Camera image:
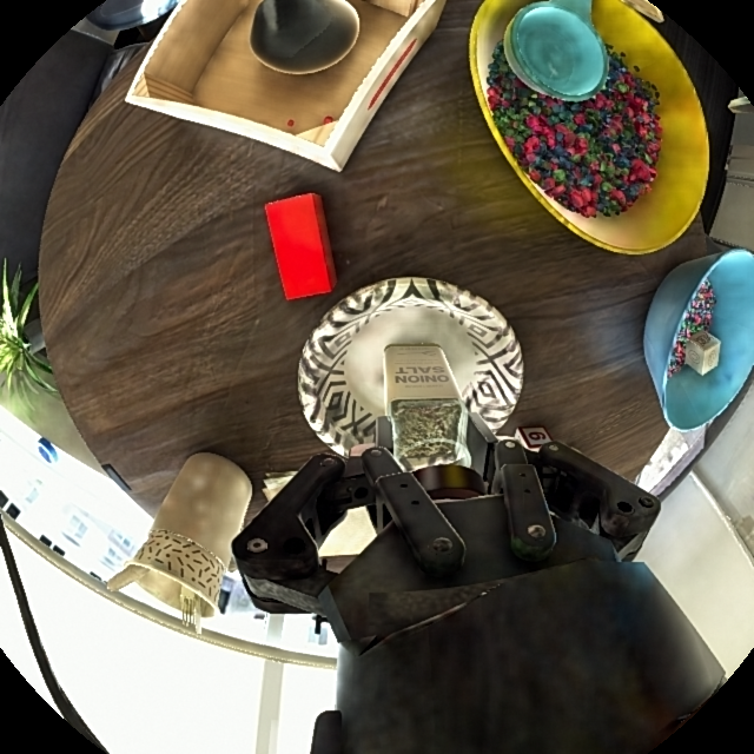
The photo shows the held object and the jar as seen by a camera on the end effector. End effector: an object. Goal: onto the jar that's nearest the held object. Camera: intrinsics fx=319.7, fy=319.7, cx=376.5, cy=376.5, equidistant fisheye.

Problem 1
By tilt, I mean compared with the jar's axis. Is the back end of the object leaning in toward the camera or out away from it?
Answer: away
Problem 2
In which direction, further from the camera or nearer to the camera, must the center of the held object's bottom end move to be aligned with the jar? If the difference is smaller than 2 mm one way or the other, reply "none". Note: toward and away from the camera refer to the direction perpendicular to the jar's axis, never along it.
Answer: Nearer
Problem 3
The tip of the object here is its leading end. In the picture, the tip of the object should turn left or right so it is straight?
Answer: left
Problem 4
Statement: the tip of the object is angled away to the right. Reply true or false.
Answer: true
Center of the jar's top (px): (432,468)
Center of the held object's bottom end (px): (437,494)
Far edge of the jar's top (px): (436,492)
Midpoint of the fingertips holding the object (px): (426,429)
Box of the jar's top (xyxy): [392, 438, 471, 493]
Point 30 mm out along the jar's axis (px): (441,518)
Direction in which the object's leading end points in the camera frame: [0.01, -0.56, 0.83]
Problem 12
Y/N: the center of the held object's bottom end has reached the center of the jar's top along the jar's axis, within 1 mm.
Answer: No
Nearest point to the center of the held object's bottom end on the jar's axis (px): (436,490)
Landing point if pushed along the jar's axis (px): (433,472)
